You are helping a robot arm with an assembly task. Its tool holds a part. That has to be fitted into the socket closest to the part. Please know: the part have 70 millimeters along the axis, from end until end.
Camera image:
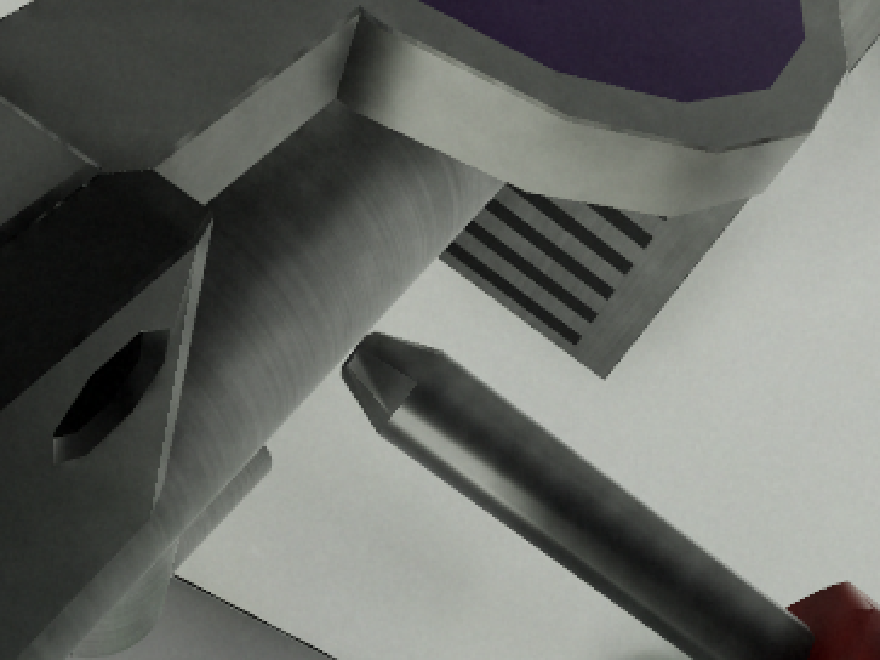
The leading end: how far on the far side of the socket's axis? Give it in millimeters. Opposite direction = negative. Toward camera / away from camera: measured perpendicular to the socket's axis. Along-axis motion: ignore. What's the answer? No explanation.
0

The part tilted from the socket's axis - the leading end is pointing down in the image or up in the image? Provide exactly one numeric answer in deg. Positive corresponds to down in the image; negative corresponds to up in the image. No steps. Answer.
-1

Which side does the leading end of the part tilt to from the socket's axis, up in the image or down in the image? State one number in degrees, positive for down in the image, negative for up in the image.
-1

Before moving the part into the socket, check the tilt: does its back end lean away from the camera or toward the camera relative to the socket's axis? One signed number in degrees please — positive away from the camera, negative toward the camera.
5

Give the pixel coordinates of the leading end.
(354, 350)

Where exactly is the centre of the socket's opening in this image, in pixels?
(107, 391)

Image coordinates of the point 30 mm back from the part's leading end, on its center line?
(737, 632)

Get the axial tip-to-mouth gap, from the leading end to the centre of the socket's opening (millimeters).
9 mm

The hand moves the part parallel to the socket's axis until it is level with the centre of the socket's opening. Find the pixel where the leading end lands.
(214, 251)

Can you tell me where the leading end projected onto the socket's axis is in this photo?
(252, 488)
